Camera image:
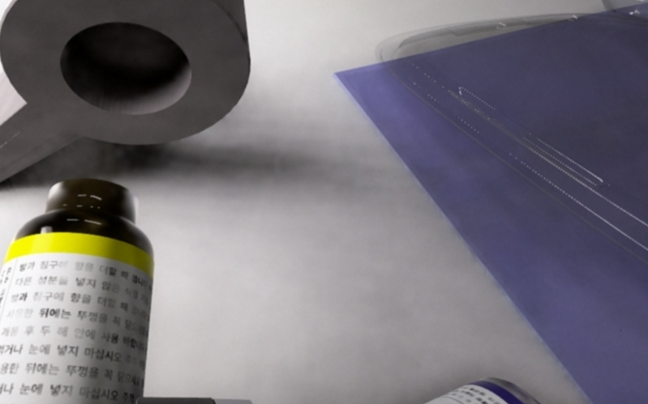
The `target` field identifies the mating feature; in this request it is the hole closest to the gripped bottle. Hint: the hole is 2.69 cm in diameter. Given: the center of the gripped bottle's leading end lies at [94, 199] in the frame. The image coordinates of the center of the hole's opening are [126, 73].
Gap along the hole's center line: 25.0 mm
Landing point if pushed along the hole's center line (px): [113, 97]
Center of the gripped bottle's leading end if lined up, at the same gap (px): [109, 177]
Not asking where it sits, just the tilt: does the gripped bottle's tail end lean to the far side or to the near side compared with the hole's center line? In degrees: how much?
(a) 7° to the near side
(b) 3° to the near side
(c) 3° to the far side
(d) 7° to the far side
c
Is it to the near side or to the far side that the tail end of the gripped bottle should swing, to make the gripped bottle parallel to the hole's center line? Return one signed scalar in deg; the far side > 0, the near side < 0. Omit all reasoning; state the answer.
-3
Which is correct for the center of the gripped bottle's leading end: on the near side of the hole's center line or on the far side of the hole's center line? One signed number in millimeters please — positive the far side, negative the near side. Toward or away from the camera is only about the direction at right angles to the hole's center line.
8.2
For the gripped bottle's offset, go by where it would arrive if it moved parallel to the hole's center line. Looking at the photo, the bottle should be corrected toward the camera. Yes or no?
Yes
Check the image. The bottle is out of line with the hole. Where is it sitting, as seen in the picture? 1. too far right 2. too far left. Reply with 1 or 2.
2
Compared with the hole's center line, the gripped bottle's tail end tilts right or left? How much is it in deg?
0°
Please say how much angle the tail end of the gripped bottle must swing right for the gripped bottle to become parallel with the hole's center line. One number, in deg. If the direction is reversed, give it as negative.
0
